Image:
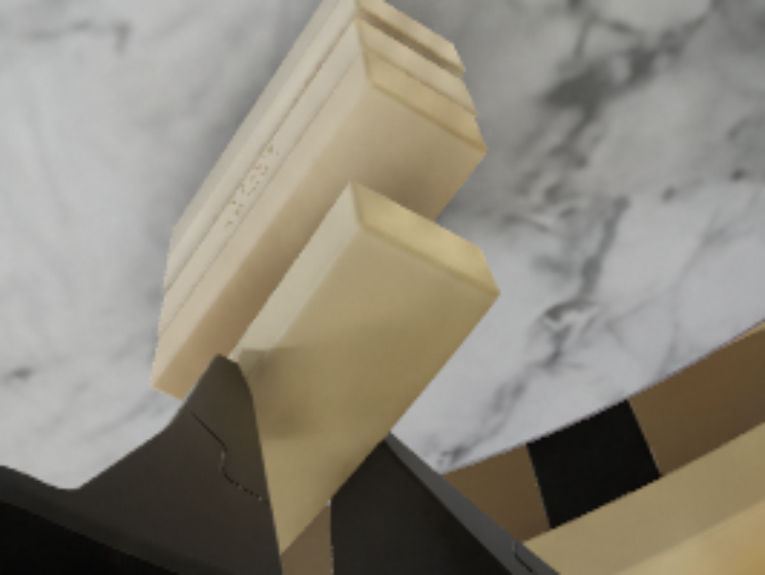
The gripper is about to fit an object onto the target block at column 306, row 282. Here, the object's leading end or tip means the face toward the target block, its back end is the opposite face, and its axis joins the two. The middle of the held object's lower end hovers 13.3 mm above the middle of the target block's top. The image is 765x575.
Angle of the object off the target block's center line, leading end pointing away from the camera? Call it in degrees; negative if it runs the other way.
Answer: 4
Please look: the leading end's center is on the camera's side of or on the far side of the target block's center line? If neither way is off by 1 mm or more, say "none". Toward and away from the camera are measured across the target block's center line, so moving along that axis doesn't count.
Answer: Far side
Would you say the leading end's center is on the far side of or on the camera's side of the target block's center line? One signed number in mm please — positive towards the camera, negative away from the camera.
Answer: -12.3
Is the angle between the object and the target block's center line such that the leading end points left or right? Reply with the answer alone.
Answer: Left
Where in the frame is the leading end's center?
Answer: (289, 388)
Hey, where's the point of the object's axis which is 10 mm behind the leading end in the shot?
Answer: (291, 426)
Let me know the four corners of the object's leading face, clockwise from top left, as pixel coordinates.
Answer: (350, 176), (483, 246), (242, 543), (125, 497)
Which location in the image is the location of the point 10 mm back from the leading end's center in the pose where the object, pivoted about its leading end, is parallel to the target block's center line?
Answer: (289, 429)
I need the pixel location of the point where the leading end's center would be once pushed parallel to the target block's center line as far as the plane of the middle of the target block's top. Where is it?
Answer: (289, 338)
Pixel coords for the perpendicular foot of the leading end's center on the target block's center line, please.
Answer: (308, 330)
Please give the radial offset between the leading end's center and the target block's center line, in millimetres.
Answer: 12.7 mm
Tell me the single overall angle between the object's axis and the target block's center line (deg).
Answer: 4°
